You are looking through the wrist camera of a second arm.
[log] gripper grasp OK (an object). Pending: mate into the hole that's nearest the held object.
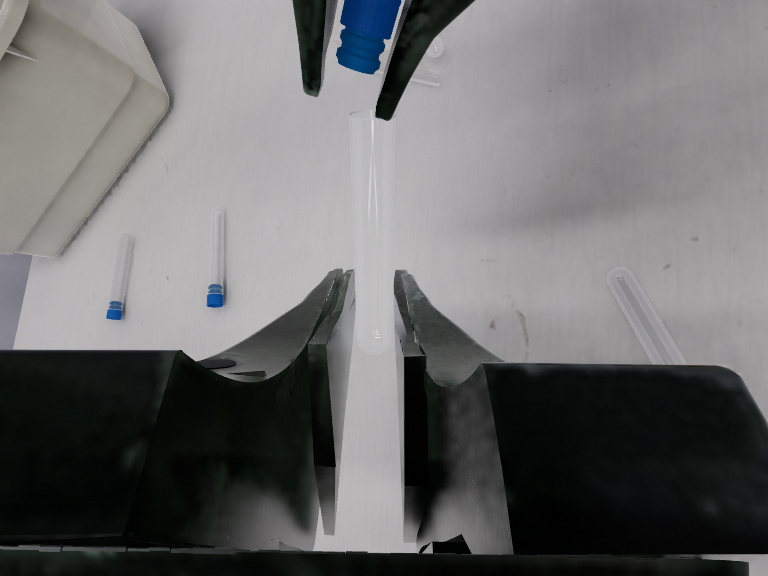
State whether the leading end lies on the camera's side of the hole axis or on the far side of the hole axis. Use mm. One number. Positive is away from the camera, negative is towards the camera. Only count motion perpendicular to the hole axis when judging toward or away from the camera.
1.7

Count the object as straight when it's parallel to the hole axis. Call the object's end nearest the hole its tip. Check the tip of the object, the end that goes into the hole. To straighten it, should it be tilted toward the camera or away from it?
Toward the camera

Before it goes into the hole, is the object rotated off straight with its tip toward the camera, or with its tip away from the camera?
It's rotated with its tip away from the camera.

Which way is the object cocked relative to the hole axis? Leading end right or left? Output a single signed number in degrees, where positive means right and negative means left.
-16
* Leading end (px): (356, 68)
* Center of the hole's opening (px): (372, 114)
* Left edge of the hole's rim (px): (350, 114)
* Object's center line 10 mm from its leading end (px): (367, 23)
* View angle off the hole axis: 80 deg
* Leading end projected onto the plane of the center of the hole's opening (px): (357, 113)
